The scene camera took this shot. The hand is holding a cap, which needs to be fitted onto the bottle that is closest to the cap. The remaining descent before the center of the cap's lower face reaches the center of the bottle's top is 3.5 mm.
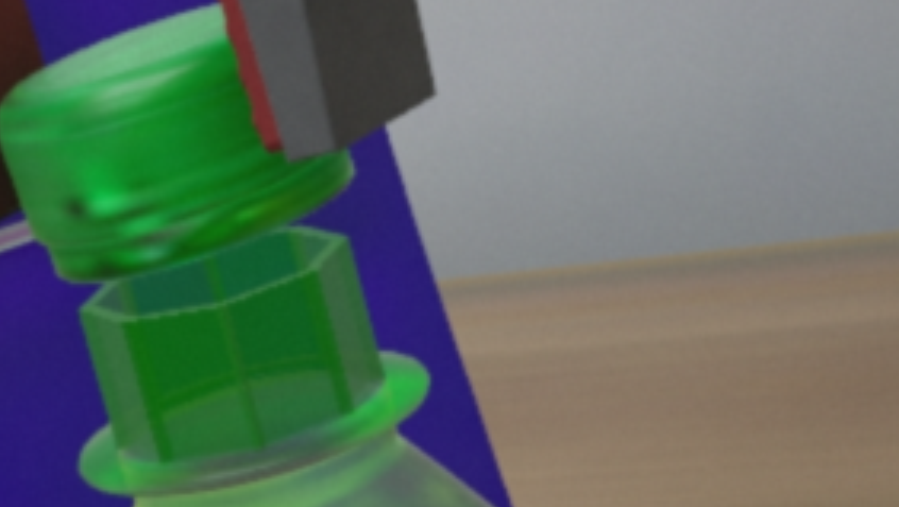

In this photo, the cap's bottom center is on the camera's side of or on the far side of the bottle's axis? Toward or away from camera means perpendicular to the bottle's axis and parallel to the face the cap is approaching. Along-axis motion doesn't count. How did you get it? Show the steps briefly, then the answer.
Bottom at (206, 224), bottle at (212, 273)
Gap along the axis ≈ 3.5 mm
Pushed straight on, it lands at (216, 262)
Its miss has a component of 9.5 px away from the camera
Scale that way ≈ 2.7 px/mm
Offset = 9.5 / 2.7 = 3.5 mm
Final answer: Far side
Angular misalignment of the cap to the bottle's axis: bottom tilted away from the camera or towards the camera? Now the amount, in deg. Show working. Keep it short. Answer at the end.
If it were straight, the cap would be seen about 77° from end-on
It's seen about 79° from end-on
Its back end leans 79 - 77 = 2° away from the camera, so its bottom points towards the camera
Final answer: Towards, 2 degrees
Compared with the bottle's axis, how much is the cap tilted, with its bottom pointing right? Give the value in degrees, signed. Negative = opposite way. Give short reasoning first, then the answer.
Bottom at (206, 224)
10 mm back along its center line: (169, 120)
If it were straight, that would be at (177, 118)
The difference has a component of 8.0 px left
At about 11.3 px/mm, that's 8.0 / 11.3 = 0.7 mm
Its back end leans asin(0.7 / 10) = 4° that way, so its bottom points right
Final answer: 4
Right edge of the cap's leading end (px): (355, 172)
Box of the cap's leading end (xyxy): [58, 166, 355, 285]
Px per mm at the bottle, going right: 11.3
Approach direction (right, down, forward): [0.27, 0.94, 0.22]
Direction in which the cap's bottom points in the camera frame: [0.33, 0.92, 0.18]
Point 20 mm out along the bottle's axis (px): (154, 58)
